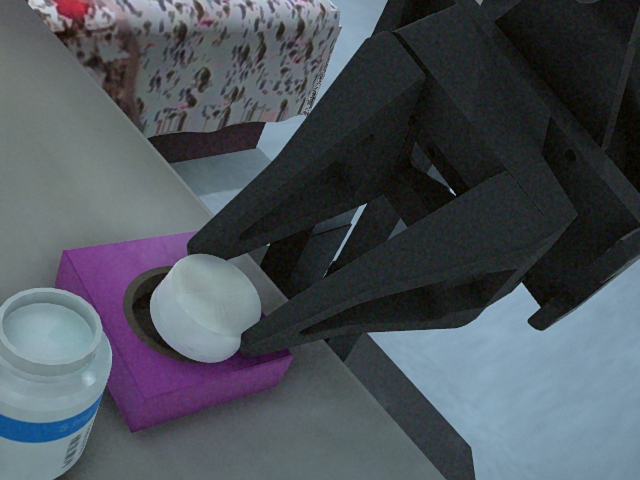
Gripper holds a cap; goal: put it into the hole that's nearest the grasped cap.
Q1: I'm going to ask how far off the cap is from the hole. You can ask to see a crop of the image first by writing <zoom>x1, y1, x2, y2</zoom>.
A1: <zoom>90, 230, 290, 430</zoom>
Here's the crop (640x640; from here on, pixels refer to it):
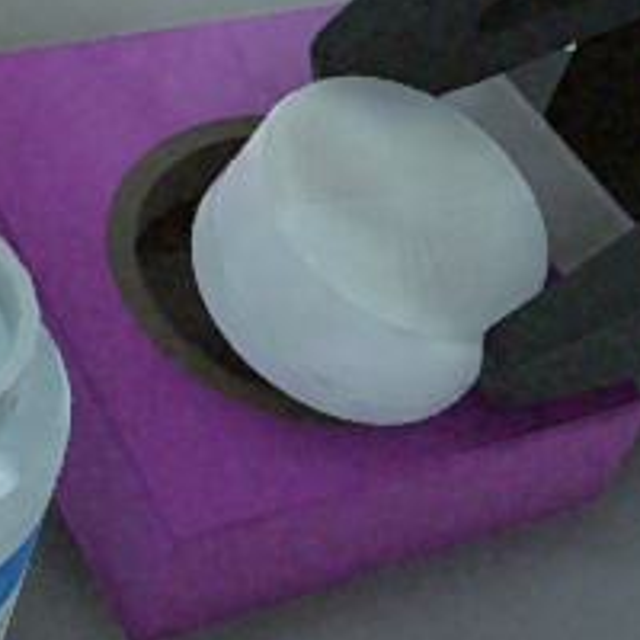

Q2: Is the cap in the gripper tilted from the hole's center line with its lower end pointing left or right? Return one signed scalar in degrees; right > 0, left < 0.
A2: -11.9

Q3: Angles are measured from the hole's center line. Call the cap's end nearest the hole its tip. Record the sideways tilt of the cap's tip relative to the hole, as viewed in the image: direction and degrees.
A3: Left, 11.9°

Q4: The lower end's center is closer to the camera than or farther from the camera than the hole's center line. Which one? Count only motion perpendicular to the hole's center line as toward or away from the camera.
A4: closer

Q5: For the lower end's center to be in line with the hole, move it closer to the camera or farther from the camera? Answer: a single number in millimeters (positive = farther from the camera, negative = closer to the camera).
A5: 4.0
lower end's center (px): [343, 284]
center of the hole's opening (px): [312, 261]
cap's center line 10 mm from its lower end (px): [399, 215]
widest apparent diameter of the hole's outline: 357 px
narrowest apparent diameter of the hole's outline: 254 px
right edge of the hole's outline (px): [477, 326]
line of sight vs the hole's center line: 44.9°
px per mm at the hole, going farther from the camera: 8.3
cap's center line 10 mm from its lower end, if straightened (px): [376, 204]
